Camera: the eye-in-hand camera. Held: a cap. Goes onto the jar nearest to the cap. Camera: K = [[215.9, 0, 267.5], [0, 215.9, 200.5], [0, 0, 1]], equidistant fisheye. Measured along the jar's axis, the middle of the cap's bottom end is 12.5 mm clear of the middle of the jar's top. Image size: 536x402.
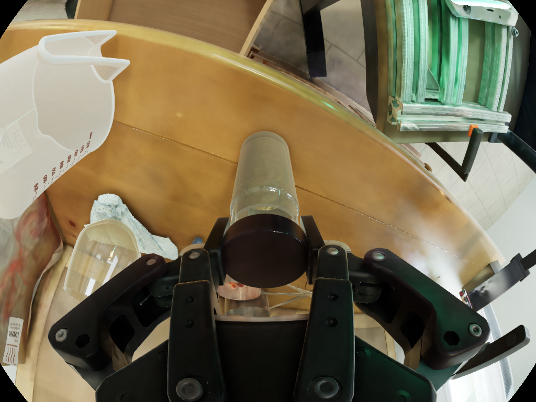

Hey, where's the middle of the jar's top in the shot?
[264, 228]
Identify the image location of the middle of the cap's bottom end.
[265, 246]
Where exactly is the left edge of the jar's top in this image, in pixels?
[230, 228]
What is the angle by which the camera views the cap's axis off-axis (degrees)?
46
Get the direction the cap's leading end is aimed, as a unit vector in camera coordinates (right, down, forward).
[-0.01, -0.55, 0.83]
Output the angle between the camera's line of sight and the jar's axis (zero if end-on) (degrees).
50
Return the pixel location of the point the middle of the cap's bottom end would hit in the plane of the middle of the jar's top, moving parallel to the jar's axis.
[265, 228]
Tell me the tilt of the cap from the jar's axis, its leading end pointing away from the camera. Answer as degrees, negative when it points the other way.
9
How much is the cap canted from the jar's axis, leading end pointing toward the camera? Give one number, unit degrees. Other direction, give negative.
-9
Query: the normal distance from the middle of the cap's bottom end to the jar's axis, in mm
0
